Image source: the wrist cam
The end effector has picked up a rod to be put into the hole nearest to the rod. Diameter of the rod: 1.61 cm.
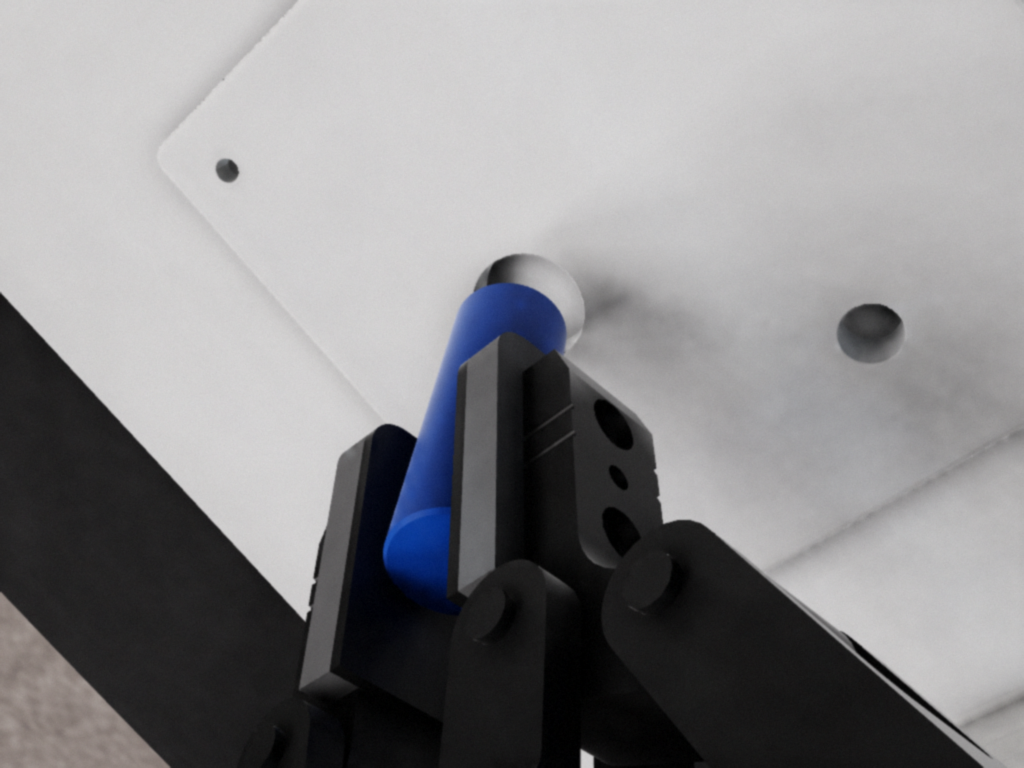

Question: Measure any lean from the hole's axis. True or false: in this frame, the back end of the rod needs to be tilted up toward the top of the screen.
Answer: True
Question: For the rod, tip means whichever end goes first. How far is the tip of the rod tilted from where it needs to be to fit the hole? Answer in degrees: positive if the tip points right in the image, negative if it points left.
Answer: -7.9°
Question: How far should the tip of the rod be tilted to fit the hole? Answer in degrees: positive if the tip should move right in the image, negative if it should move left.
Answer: +7.9°
